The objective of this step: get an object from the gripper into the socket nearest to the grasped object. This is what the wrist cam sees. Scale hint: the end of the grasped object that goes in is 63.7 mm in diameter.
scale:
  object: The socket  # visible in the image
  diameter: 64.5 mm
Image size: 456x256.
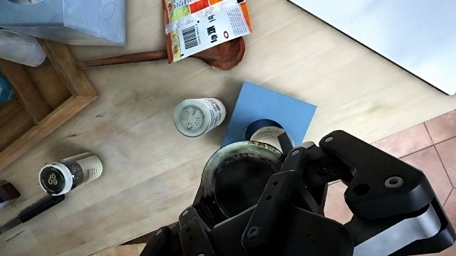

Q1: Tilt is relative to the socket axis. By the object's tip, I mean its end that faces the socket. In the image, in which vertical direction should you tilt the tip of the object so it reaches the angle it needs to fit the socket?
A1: Up
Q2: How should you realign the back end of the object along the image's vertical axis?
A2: Tilt it down
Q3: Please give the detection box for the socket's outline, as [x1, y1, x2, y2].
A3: [242, 119, 287, 161]
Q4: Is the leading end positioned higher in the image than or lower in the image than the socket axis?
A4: lower
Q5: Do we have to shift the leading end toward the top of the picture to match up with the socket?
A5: yes
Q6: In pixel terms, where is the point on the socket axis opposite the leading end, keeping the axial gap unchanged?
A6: (264, 142)
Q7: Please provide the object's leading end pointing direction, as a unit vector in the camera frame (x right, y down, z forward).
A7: [0.24, -0.06, 0.97]
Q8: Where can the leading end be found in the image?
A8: (271, 148)
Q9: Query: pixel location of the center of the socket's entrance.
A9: (264, 140)
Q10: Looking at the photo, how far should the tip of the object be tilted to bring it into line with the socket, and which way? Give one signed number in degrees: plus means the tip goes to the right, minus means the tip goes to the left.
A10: -4°
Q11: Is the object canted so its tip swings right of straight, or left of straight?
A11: Right
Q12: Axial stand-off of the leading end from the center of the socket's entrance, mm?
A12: Unclear when looking along the axis: probably 4 to 41 mm. A side view would settle it.
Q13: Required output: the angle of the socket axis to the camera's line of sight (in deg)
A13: 11
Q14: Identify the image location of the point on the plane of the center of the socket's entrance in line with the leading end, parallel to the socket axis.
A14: (271, 145)
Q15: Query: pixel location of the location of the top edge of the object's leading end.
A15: (271, 125)
